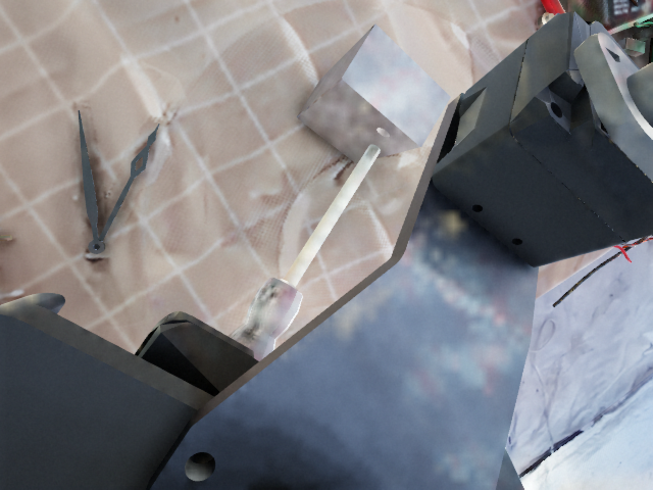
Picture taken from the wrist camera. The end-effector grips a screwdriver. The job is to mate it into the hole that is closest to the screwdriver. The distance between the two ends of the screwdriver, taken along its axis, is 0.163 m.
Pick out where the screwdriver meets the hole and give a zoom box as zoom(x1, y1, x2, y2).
zoom(310, 90, 420, 200)
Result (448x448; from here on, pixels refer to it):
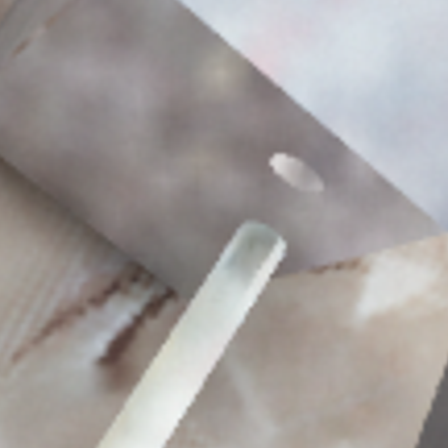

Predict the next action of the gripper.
Tilt the screwdriver's tail end 14 degrees farther from the camera, pivoting on its leading end. Move the screwdriver 0.5 mm left. Then guide it straight in.
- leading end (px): (262, 239)
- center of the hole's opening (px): (296, 173)
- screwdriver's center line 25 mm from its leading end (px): (170, 396)
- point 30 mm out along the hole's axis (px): (174, 377)
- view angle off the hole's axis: 65 degrees

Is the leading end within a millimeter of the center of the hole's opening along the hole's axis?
no
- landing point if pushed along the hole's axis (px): (301, 175)
